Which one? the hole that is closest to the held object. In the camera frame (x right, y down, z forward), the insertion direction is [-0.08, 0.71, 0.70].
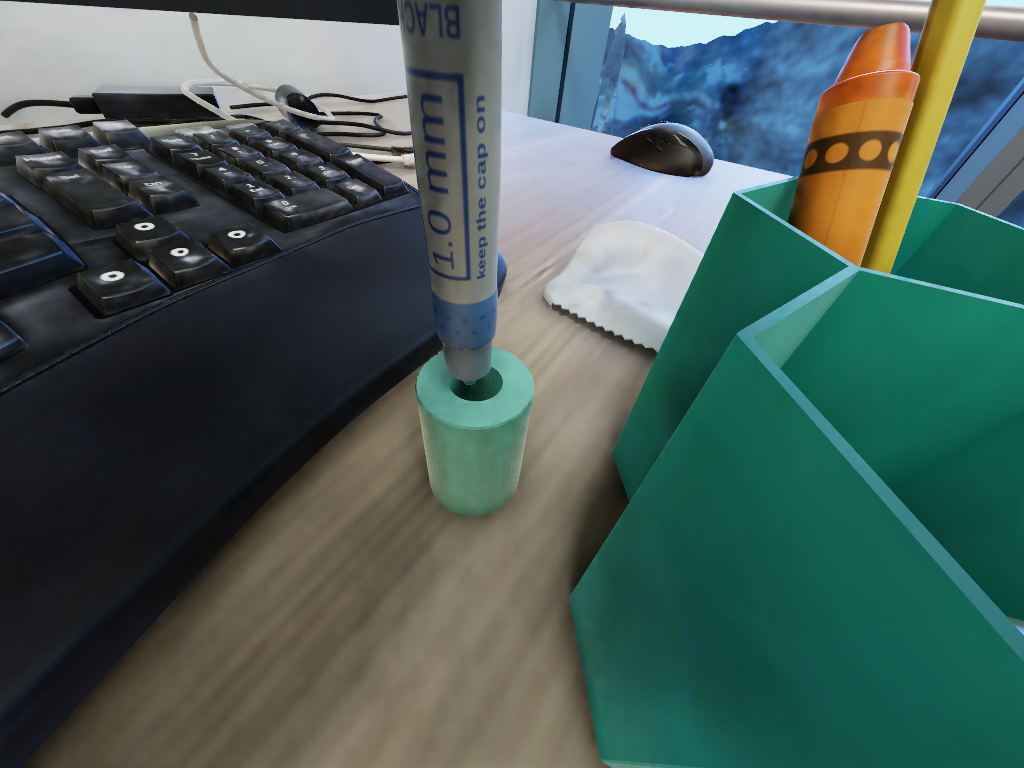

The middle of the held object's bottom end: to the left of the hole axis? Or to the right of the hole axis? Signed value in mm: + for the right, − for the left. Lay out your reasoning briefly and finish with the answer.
Leading end at (469, 383), hole at (475, 381)
Gap along the axis ≈ 2.0 mm
Pushed straight in, it lands at (469, 389)
Its miss has a component of 6.1 px to the left
Scale that way ≈ 4.12 px/mm
Offset = 6.1 / 4.12 = 1.5 mm
Answer: -1.5
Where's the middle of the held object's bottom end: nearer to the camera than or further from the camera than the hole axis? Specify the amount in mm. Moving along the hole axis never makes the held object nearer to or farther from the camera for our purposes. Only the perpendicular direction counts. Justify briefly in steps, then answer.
Leading end at (469, 383), hole at (475, 381)
Gap along the axis ≈ 2.0 mm
Pushed straight in, it lands at (469, 389)
Its miss has a component of 7.9 px nearer to the camera
Scale that way ≈ 2.91 px/mm
Offset = 7.9 / 2.91 = 2.7 mm
Answer: 2.7 mm nearer
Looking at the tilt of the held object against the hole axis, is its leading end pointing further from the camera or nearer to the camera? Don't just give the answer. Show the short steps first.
If it were straight, the held object would be seen about 45° from end-on
It's seen about 42° from end-on
Its rear end leans 45 - 42 = 3° nearer to the camera, so its leading end points further from the camera
Answer: further
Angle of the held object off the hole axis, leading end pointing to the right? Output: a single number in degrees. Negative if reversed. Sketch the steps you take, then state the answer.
Leading end at (469, 383)
50 mm back along its center line: (457, 138)
If it were straight, that would be at (467, 132)
The difference has a component of 9.6 px to the left
At about 7.31 px/mm, that's 9.6 / 7.31 = 1.3 mm
Its rear end leans asin(1.3 / 50) = 1° that way, so its leading end points to the right
Answer: +1
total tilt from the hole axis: 4 degrees
